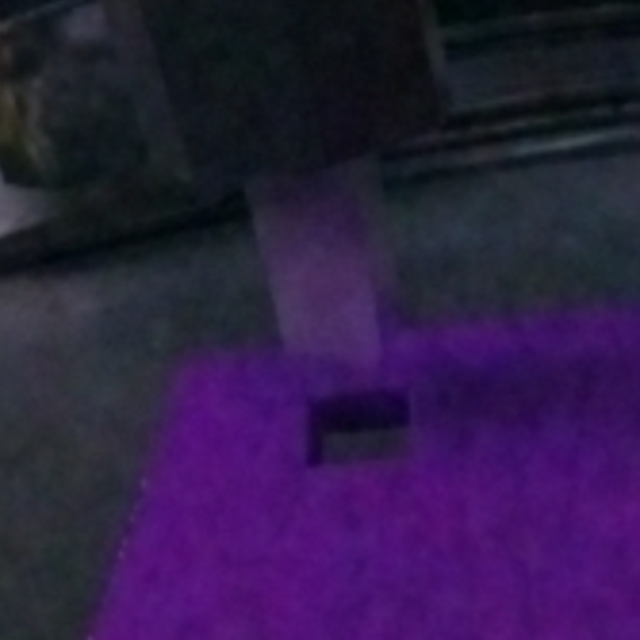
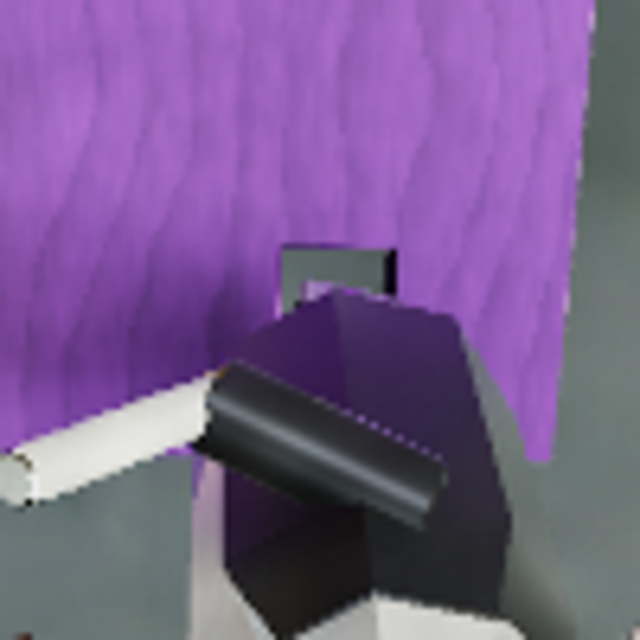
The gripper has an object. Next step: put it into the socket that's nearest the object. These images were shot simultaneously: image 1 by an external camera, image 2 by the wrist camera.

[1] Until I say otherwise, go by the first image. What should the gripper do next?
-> Swing the object's tail end 4° towards the camera, pivoting on its leading end. Twist it 12° counterclockwise, as seen from its tail end. Shift the object 2 mm away from the camera. Then guide it straight in.
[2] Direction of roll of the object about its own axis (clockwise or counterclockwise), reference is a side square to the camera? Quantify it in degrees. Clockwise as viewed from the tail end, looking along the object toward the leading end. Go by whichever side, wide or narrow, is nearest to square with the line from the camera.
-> clockwise, 18°
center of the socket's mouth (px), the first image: (361, 423)
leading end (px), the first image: (351, 362)
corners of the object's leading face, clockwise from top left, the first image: (324, 342), (397, 341), (382, 384), (303, 383)
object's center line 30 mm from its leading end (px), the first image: (288, 68)
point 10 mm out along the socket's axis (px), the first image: (347, 348)
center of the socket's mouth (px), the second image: (335, 302)
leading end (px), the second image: (338, 319)
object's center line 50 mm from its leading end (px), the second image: (375, 597)
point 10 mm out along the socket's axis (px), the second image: (341, 336)
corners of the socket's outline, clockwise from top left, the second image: (280, 247), (394, 250), (387, 355), (276, 353)
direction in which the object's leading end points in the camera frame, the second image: [-0.06, -0.47, 0.88]
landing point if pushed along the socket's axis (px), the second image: (332, 288)
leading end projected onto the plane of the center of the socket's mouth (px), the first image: (364, 431)
